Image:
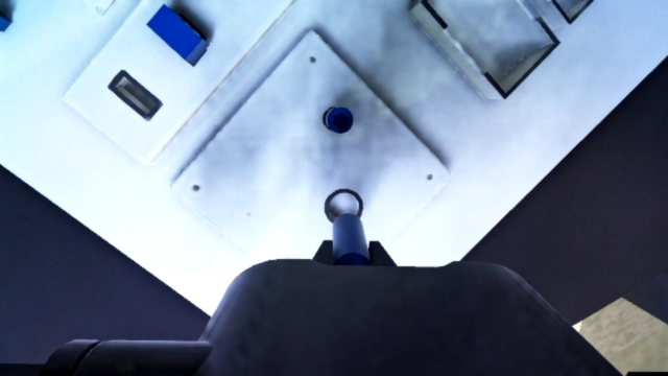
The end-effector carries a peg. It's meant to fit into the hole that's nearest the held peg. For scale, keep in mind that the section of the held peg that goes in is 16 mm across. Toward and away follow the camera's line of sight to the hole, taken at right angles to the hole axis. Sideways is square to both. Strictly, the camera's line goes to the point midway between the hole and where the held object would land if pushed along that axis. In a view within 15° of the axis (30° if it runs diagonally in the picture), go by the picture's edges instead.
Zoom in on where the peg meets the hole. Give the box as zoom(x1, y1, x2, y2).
zoom(290, 160, 400, 270)
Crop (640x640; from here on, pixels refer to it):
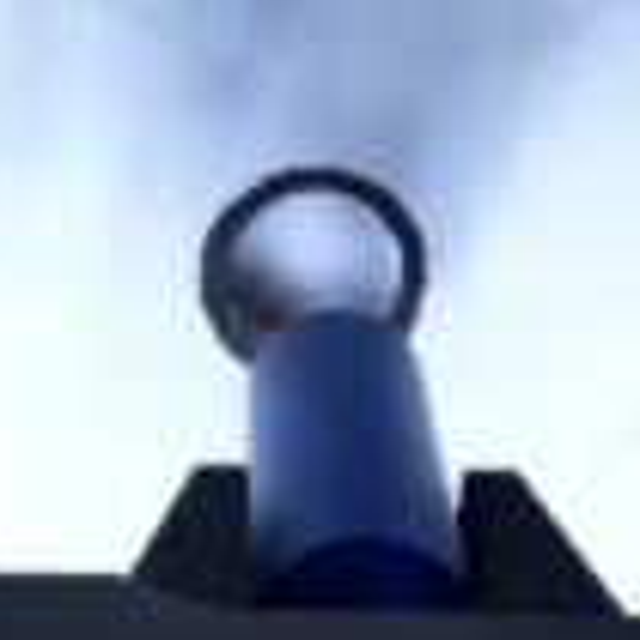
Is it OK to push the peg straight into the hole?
Not yet. Swing the peg's rear end 7° to the right, pivoting on its leading end. Shift the peg 2.8 mm to the right and 5.3 mm nearer to the camera. Then push it straight in.
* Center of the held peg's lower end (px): (336, 392)
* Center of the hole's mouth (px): (315, 277)
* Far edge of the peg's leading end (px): (372, 468)
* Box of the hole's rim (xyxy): [226, 191, 402, 361]
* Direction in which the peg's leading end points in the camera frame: [0.00, -0.25, 0.97]
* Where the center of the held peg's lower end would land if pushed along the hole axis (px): (311, 337)
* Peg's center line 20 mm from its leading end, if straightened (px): (372, 472)
